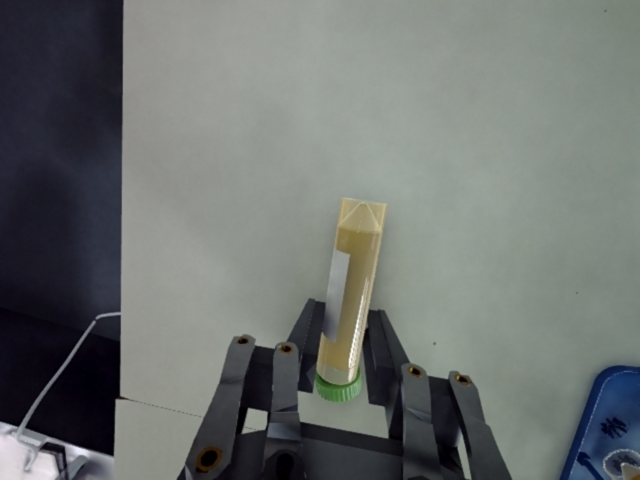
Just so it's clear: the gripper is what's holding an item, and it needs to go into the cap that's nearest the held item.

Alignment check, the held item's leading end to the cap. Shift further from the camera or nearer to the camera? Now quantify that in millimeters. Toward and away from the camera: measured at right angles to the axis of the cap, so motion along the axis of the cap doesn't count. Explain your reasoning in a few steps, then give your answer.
Leading end at [336, 370], cap at [337, 371]
Gap along the axis ≈ 10.2 mm
Pushed straight in, it lands at [337, 383]
Its miss has a component of 11.6 px nearer to the camera
Scale that way ≈ 0.99 px/mm
Offset = 11.6 / 0.99 = 11.7 mm
Final answer: 11.7 mm further
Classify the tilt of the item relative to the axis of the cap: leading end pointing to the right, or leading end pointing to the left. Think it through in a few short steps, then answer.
Leading end at [336, 370]
50 mm back along its center line: [347, 303]
If it were straight, that would be at [328, 301]
The difference has a component of 18.2 px to the right
At about 1.55 px/mm, that's 18.2 / 1.55 = 11.7 mm
Its tail end leans asin(11.7 / 50) = 14° that way, so its leading end points to the left
Final answer: left
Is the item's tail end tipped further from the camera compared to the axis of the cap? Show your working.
If it were straight, the item would be seen about 53° from end-on
It's seen about 52° from end-on
Its tail end leans 53 - 52 = 1° nearer to the camera, so its leading end points further from the camera
Final answer: no
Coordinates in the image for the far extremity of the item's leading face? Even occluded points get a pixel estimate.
[334, 356]
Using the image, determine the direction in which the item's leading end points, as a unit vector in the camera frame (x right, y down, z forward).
[-0.13, 0.97, 0.21]
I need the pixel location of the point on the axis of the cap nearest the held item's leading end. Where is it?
[335, 359]
